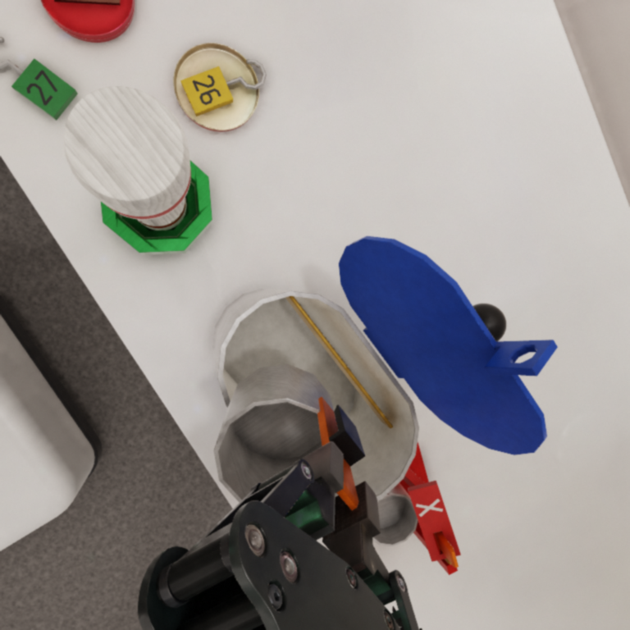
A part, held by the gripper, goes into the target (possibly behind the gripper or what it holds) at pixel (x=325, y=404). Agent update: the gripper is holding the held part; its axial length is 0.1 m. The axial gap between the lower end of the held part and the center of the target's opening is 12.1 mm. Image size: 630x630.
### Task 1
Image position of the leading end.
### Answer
(280, 413)
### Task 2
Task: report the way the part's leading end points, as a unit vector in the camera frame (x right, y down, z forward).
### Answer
[-0.06, -0.22, 0.97]
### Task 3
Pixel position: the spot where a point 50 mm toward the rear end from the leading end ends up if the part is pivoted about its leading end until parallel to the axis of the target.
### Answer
(300, 446)
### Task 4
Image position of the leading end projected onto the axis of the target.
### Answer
(330, 409)
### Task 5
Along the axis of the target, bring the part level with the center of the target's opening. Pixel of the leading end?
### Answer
(277, 407)
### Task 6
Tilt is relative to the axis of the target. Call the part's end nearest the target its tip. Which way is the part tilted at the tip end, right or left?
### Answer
Right
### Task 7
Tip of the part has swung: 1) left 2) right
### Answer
2
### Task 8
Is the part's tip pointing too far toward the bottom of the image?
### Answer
No
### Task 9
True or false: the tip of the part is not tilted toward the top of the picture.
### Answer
False
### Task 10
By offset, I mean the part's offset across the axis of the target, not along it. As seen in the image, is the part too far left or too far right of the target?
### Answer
Too far left
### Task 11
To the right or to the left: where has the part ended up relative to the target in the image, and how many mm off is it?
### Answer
To the left, 29.6 mm
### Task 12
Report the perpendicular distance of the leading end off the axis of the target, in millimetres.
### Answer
29.6 mm
